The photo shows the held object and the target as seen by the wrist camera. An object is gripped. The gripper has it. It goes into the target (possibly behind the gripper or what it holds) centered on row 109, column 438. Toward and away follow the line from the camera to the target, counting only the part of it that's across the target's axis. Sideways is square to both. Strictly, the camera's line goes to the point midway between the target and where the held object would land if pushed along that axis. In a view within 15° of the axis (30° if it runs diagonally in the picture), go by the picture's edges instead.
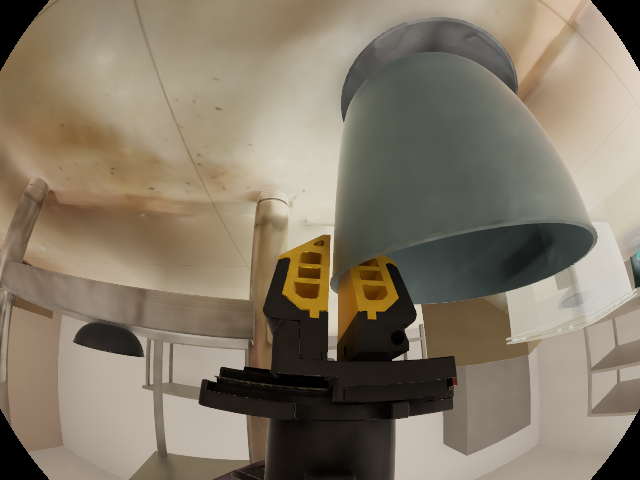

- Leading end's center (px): (429, 125)
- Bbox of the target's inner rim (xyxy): [345, 21, 515, 168]
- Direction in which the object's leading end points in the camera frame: [0.03, -0.92, 0.39]
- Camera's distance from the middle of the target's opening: 24.5 cm
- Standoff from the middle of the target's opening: 7.7 mm
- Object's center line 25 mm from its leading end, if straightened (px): (438, 143)
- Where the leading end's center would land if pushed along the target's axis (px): (426, 120)
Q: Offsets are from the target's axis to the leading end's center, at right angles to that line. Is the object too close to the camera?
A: No.
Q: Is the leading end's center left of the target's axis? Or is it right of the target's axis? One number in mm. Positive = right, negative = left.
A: -15.1
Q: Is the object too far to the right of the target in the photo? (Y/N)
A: N
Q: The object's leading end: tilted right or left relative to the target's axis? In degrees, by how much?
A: 5° right
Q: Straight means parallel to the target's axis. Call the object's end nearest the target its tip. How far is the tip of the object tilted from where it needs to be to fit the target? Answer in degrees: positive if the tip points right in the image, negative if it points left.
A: +5°
